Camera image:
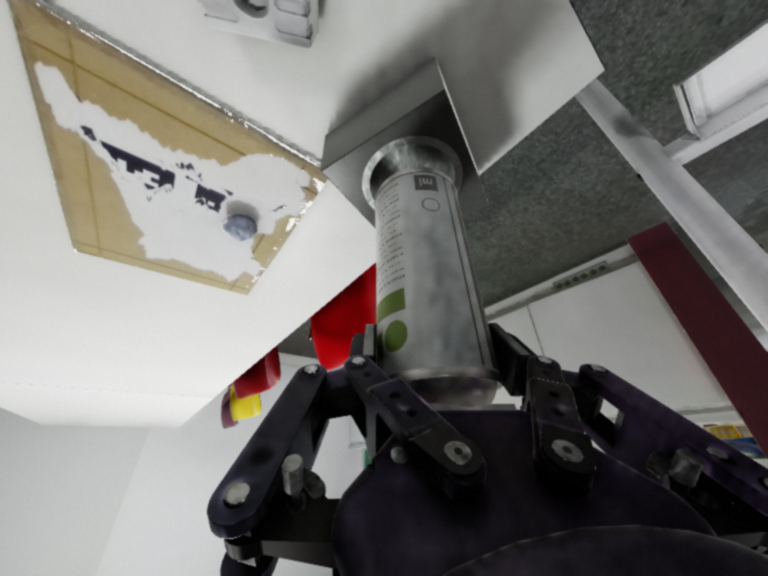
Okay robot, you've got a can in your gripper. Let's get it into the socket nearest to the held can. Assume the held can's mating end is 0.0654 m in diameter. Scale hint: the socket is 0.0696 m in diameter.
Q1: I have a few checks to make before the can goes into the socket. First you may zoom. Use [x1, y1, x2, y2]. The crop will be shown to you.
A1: [210, 90, 610, 490]
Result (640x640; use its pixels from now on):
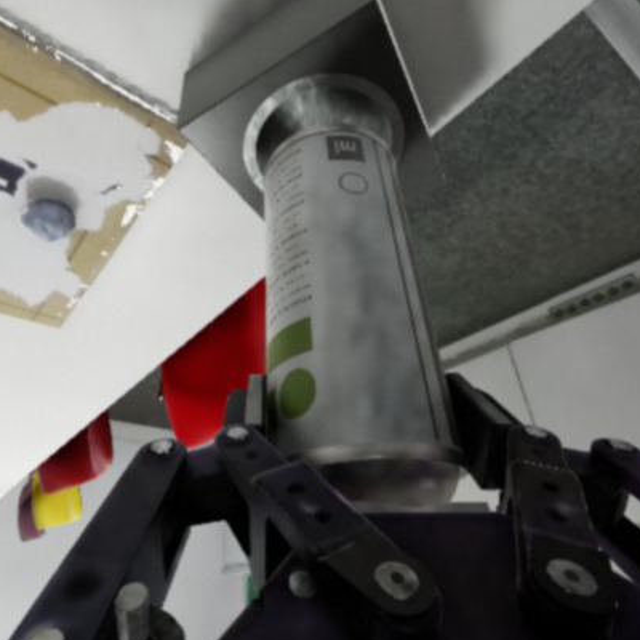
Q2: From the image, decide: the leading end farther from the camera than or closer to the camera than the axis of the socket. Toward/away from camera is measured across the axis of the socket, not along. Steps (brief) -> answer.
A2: Leading end at [328, 182], socket at [323, 152]
Gap along the axis ≈ 18.6 mm
Pushed straight in, it lands at [325, 157]
Its miss has a component of 5.3 px farther from the camera
Scale that way ≈ 1.59 px/mm
Offset = 5.3 / 1.59 = 3.3 mm
Final answer: Farther
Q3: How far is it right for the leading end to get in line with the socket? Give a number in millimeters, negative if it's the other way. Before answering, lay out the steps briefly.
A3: Leading end at [328, 182], socket at [323, 152]
Gap along the axis ≈ 18.6 mm
Pushed straight in, it lands at [325, 157]
Its miss has a component of 1.6 px right
Scale that way ≈ 1.96 px/mm
Offset = 1.6 / 1.96 = 0.8 mm
Final answer: -0.8
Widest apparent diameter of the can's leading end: 134 px
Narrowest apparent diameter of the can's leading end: 102 px
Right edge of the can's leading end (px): [395, 170]
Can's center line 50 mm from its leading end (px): [338, 261]
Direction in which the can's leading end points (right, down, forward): [-0.02, -0.85, 0.52]
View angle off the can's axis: 42 degrees
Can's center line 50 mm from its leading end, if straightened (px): [338, 260]
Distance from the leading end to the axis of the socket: 3.4 mm
